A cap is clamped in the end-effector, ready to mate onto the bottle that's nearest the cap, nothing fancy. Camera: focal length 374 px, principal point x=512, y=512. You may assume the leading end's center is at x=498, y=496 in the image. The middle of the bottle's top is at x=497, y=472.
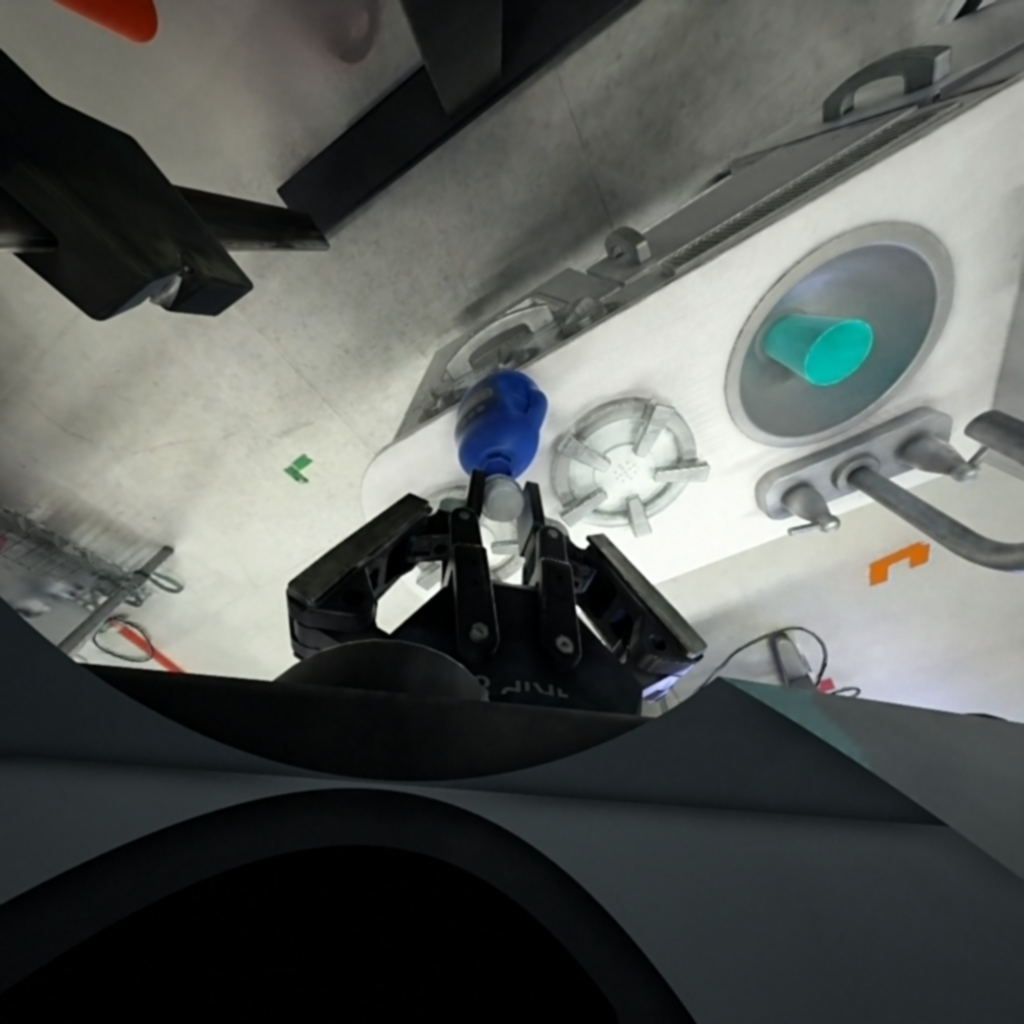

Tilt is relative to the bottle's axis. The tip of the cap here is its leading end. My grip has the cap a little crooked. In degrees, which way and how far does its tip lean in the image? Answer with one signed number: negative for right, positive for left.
7°

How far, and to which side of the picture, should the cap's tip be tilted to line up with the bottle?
7° to the right

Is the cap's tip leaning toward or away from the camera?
It's leaning away from the camera.

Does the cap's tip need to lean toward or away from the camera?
It needs to lean toward the camera.
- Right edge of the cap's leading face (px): x=521, y=495
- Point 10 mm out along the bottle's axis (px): x=497, y=480
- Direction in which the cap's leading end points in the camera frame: [-0.16, -0.17, 0.97]
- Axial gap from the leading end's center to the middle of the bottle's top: 26.6 mm
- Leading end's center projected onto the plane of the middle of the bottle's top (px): x=498, y=472
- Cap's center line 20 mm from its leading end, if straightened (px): x=499, y=519
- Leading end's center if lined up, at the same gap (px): x=497, y=496
